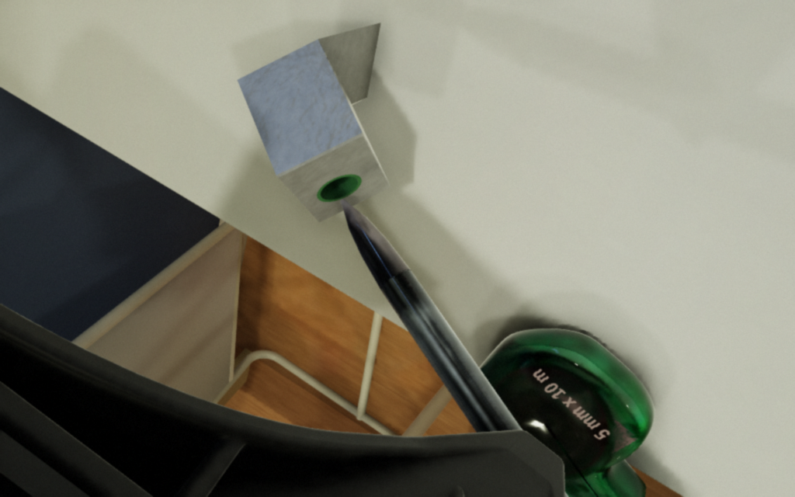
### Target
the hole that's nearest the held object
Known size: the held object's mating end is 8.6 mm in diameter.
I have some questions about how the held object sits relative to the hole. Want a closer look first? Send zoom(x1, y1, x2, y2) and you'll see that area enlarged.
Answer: zoom(270, 130, 460, 320)
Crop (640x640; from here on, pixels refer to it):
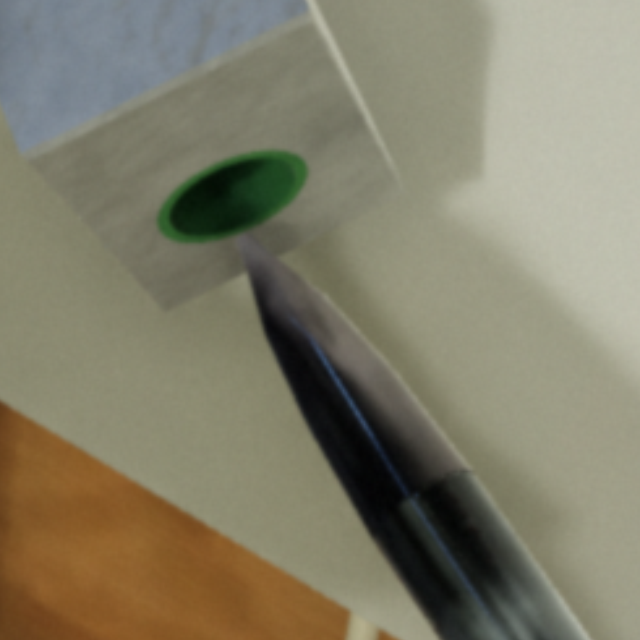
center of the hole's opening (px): (233, 197)
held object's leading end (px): (243, 238)
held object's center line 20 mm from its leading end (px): (380, 438)
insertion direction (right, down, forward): [-0.40, -0.85, 0.34]
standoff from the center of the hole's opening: 5.4 mm
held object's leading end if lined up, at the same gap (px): (258, 254)
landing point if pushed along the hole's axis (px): (217, 180)
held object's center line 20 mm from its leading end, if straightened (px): (341, 460)
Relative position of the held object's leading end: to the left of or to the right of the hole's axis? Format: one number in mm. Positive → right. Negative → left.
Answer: -0.6
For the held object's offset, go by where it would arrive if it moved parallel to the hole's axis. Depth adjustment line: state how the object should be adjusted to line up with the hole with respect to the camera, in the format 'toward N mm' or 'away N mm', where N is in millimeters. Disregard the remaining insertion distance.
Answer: away 3.7 mm
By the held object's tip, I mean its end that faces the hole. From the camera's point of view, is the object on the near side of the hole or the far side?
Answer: The near side.
